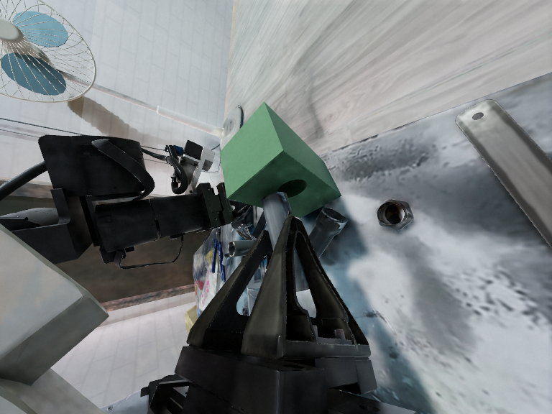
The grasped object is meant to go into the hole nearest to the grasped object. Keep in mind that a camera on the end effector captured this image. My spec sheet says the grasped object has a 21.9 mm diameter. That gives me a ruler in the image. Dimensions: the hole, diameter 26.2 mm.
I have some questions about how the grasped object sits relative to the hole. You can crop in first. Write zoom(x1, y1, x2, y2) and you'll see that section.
zoom(200, 140, 360, 300)
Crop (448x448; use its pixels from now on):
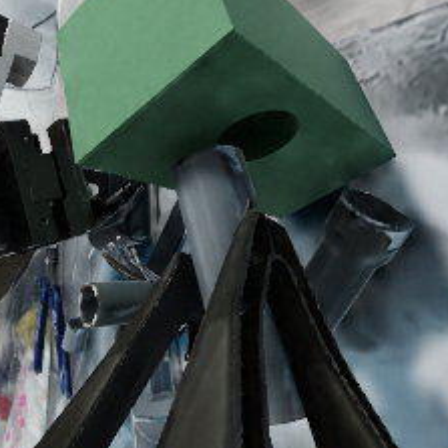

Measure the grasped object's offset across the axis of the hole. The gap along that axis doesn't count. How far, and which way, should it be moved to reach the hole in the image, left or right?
16.5 mm right

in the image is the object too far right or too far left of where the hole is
too far left

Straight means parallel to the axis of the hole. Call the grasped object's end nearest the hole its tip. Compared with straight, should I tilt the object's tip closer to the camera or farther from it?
Farther from the camera.
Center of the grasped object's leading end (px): [206, 160]
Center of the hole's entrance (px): [257, 138]
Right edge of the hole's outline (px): [298, 123]
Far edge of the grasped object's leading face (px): [212, 172]
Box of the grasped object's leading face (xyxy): [170, 142, 241, 176]
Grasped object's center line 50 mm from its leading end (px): [253, 332]
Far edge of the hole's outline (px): [261, 158]
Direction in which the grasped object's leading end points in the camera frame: [-0.25, -0.91, 0.33]
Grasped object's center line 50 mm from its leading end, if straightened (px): [256, 329]
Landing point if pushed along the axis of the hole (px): [204, 153]
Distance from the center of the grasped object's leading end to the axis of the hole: 0.0166 m
